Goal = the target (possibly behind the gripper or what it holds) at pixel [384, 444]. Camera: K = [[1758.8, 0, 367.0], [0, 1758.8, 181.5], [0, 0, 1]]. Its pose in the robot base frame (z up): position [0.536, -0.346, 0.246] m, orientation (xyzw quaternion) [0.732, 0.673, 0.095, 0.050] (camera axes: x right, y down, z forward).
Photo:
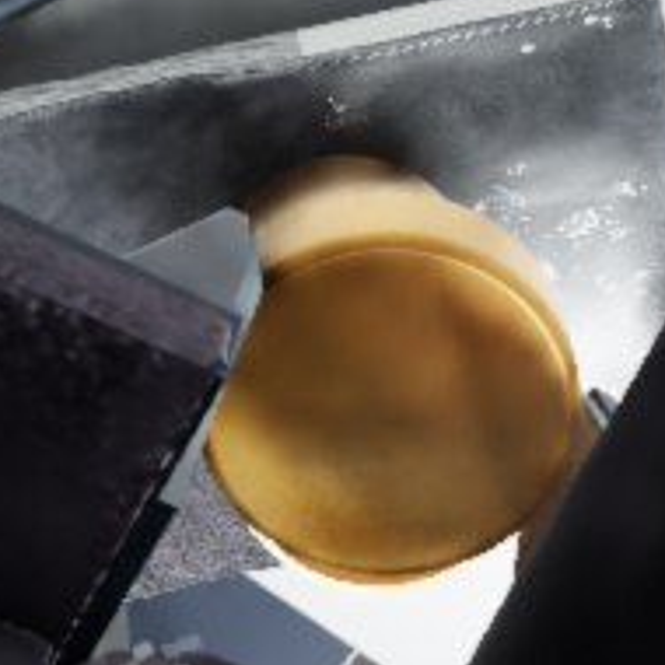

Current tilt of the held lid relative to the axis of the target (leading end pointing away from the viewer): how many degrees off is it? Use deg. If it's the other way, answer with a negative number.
-8
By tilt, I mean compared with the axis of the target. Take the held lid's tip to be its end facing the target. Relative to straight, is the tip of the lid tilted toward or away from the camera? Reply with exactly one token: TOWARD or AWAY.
TOWARD
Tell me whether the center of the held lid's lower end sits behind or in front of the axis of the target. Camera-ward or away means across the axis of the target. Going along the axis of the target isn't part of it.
In front
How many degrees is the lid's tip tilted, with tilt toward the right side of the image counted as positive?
6°
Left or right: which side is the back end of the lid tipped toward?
Left
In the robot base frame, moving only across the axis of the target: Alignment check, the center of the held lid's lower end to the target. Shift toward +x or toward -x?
+x
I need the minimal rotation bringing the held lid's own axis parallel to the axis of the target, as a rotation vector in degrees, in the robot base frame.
[-5, -9, 0]
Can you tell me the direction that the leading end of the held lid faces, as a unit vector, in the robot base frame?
[-0.16, 0.08, -0.98]
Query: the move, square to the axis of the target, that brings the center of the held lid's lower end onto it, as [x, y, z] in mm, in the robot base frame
[10.0, -0.5, 0.0]
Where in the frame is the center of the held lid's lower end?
(386, 361)
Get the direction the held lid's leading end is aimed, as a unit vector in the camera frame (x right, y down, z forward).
[0.00, -0.36, 0.93]
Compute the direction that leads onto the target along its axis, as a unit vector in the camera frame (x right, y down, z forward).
[-0.07, -0.20, 0.98]
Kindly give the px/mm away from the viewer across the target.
9.9
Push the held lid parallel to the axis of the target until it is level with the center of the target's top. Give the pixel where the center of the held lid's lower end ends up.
(381, 343)
